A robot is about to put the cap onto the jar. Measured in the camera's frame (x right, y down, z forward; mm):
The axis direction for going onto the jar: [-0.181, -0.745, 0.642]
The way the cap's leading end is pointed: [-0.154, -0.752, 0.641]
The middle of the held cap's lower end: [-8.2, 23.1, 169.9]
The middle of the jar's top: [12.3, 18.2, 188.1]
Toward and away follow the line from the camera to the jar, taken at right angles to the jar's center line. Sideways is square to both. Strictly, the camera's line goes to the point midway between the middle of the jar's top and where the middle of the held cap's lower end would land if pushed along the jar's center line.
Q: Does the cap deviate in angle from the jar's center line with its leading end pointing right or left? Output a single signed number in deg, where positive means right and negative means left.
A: +1.6
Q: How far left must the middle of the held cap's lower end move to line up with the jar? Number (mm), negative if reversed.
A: -21.3
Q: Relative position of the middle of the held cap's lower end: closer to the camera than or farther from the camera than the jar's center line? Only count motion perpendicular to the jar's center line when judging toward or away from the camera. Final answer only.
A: Closer
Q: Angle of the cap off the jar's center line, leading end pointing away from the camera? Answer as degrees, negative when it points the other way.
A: -0.1
